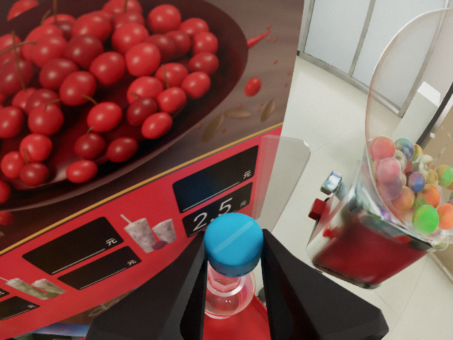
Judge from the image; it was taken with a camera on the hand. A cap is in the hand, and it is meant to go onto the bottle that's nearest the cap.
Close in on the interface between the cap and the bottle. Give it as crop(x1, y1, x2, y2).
crop(180, 210, 280, 310)
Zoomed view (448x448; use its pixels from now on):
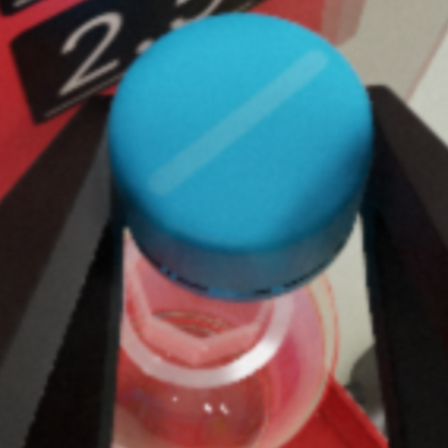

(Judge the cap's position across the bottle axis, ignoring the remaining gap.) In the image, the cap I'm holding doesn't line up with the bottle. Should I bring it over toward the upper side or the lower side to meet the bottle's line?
lower

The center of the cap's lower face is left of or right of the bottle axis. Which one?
Right

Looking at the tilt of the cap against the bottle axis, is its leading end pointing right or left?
Right

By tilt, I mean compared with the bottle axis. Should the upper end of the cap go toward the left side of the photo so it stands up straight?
No

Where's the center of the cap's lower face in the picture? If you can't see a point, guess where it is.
(240, 189)

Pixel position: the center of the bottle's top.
(205, 272)

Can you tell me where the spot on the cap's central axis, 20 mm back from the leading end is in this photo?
(240, 122)

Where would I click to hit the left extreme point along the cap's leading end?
(121, 189)

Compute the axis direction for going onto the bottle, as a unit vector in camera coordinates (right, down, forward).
[-0.05, 0.65, 0.76]

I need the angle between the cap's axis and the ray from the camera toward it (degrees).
21°

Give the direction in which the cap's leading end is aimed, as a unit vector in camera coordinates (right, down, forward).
[0.03, 0.68, 0.74]

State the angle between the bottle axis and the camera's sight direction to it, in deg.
14°

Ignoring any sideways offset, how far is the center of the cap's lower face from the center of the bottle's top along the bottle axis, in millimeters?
Hard to tell from nearly end-on: probably 18 to 34 mm. A look from the side would settle it.

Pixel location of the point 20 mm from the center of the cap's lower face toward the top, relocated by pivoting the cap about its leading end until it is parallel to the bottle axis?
(256, 128)

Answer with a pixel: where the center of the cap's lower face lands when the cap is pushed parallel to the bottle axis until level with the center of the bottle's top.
(223, 254)
